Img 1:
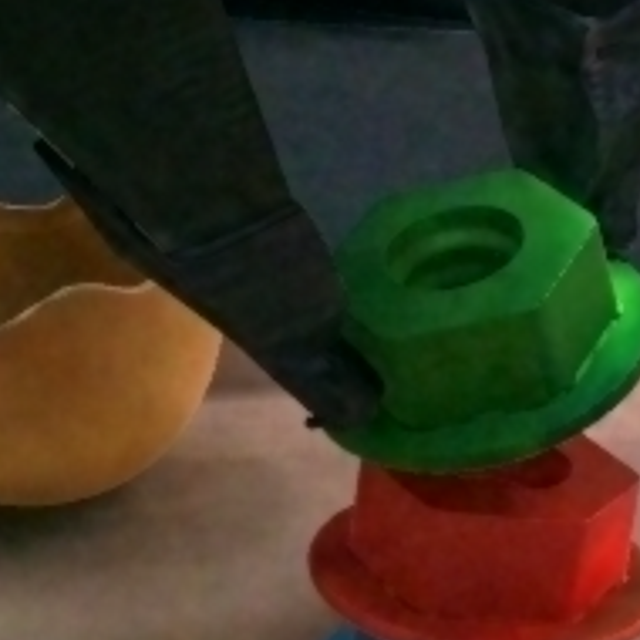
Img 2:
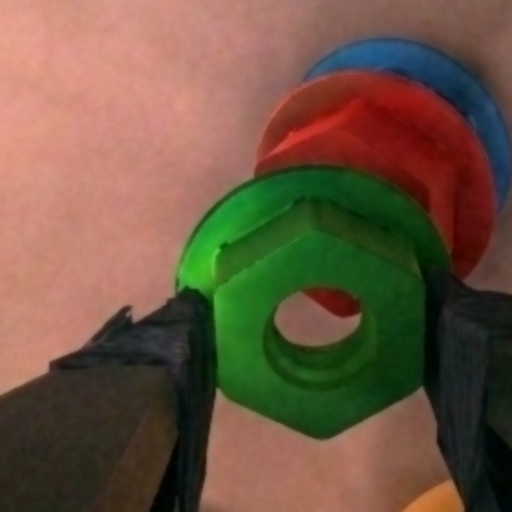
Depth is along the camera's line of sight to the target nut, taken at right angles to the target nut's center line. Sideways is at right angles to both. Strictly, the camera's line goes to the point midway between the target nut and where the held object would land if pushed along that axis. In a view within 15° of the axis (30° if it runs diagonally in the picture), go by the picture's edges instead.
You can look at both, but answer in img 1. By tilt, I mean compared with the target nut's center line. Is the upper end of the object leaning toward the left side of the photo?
Yes
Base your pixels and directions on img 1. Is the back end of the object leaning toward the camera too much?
Yes
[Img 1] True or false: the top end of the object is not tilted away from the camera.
True
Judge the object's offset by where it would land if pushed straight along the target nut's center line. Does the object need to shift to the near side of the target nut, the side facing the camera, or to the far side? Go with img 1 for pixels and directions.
near
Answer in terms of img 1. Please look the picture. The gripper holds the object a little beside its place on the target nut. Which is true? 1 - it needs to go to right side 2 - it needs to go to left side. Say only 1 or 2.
1
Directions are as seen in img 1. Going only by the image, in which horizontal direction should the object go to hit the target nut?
Rightward
